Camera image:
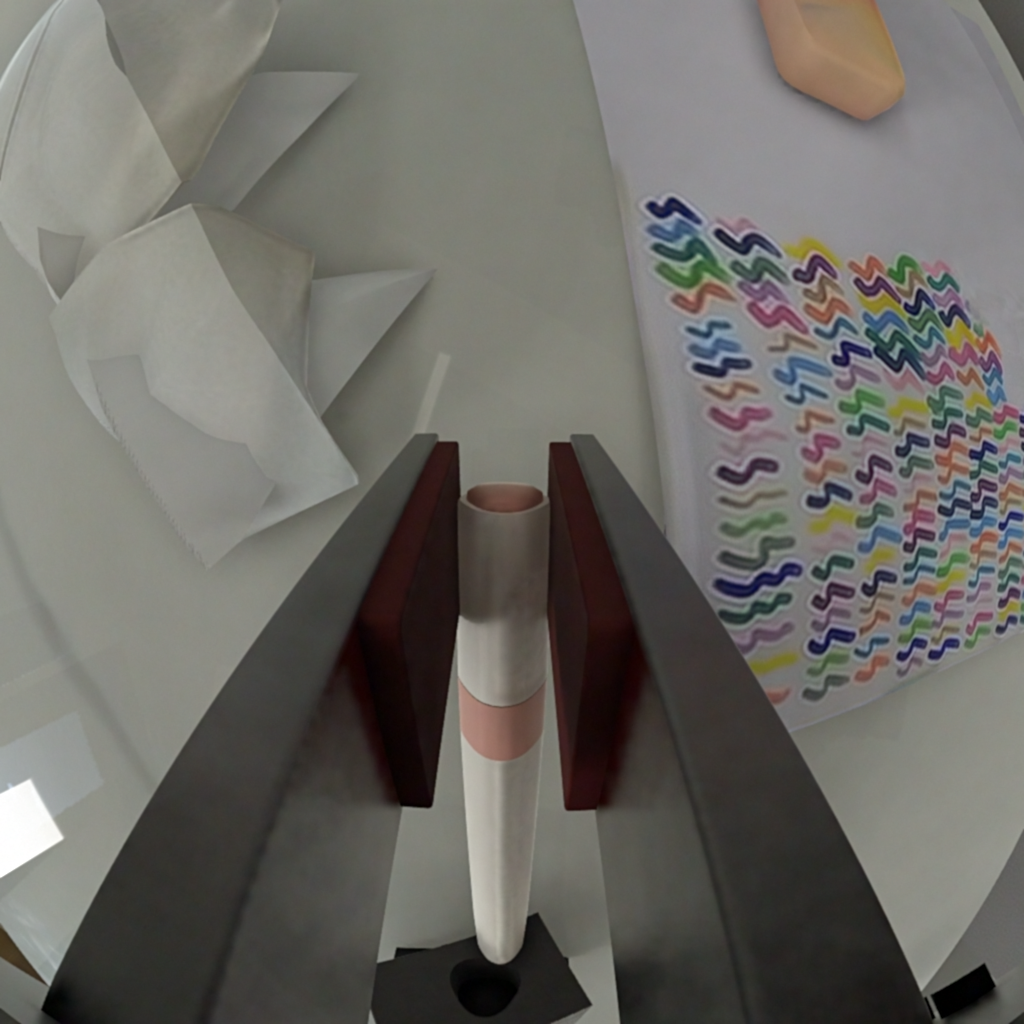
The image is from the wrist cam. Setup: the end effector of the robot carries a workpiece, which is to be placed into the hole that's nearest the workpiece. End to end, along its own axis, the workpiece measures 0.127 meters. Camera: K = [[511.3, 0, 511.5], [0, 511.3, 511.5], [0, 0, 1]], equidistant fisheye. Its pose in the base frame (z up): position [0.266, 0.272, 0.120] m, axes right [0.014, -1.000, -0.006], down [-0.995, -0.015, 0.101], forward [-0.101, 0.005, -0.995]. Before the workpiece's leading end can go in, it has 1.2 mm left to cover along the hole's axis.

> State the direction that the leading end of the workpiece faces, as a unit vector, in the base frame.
[-0.98, 0.01, -0.19]
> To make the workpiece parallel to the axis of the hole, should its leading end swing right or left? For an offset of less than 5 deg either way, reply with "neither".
neither
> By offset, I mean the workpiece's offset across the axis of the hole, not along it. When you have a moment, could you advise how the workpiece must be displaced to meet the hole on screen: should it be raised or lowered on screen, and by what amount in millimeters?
Lowered, 12 mm
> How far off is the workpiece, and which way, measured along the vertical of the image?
12 mm toward the top
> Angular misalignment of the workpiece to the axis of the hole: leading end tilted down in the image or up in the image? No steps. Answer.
down
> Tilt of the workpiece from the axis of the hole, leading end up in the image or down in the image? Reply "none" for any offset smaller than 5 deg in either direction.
down
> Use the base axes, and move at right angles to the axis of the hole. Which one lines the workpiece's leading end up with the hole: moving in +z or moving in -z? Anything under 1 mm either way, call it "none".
+z
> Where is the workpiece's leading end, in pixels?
[500, 945]
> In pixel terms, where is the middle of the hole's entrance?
[485, 984]
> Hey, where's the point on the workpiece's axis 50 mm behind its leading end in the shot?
[500, 850]
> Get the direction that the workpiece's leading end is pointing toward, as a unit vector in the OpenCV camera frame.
[-0.02, 0.96, 0.28]
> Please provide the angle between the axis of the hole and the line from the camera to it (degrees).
12 deg
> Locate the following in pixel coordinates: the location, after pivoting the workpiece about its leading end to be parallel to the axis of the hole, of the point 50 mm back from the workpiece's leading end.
[498, 881]
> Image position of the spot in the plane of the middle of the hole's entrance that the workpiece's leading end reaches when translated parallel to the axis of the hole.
[500, 946]
